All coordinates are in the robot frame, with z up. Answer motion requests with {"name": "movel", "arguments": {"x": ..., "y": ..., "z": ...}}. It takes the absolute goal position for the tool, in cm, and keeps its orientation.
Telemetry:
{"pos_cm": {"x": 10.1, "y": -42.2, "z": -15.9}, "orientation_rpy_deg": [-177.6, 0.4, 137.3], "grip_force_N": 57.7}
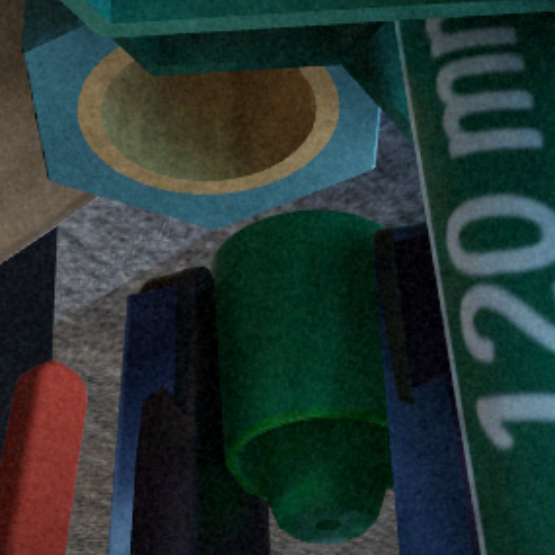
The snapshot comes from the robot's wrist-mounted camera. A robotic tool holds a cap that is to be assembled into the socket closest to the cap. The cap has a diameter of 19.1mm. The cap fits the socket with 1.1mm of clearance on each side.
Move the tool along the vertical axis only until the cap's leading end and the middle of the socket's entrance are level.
{"name": "movel", "arguments": {"x": 10.1, "y": -42.2, "z": -17.3}}

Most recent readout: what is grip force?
57.7 N
